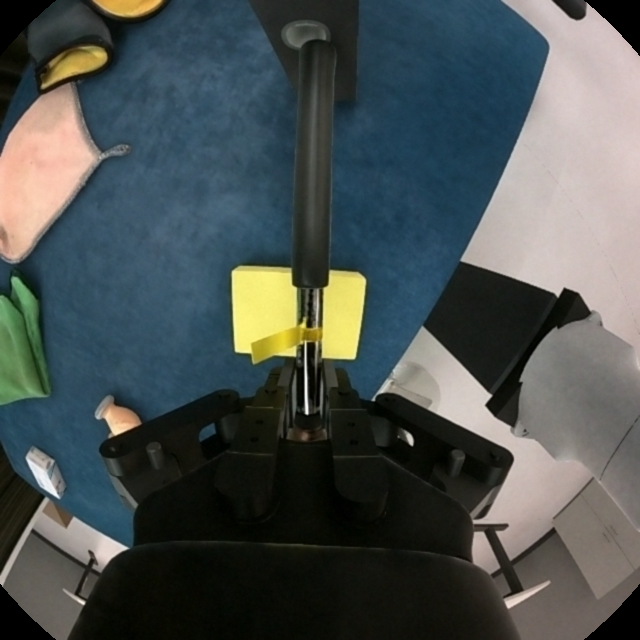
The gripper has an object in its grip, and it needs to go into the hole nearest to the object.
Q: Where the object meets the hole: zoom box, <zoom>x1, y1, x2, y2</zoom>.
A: <zoom>250, 0, 460, 210</zoom>
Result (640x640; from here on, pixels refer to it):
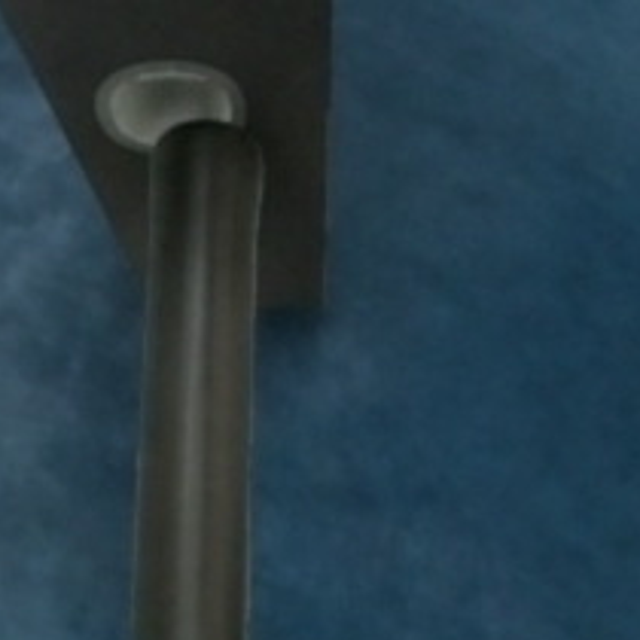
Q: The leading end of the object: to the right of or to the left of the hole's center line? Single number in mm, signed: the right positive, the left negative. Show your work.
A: Leading end at (207, 153), hole at (171, 111)
Gap along the axis ≈ 5.4 mm
Pushed straight in, it lands at (207, 132)
Its miss has a component of 36.9 px to the right
Scale that way ≈ 5.87 px/mm
Offset = 36.9 / 5.87 = 6.3 mm
Answer: 6.3
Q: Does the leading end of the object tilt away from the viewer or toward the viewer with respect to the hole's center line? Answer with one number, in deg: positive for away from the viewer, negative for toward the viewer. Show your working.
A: Leading end at (207, 153)
50 mm back along its center line: (198, 380)
If it were straight, that would be at (205, 391)
The difference has a component of 10.1 px toward the viewer
At about 1.98 px/mm, that's 10.1 / 1.98 = 5.1 mm
Its back end leans asin(5.1 / 50) = 6° that way, so its leading end points away from the viewer
Answer: 6
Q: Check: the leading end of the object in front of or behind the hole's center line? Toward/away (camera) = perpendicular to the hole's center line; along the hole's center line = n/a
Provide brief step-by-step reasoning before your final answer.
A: Leading end at (207, 153), hole at (171, 111)
Gap along the axis ≈ 5.4 mm
Pushed straight in, it lands at (207, 132)
Its miss has a component of 20.6 px away from the viewer
Scale that way ≈ 3.0 px/mm
Offset = 20.6 / 3.0 = 6.9 mm
Answer: Behind
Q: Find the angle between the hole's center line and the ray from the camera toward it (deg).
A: 52°
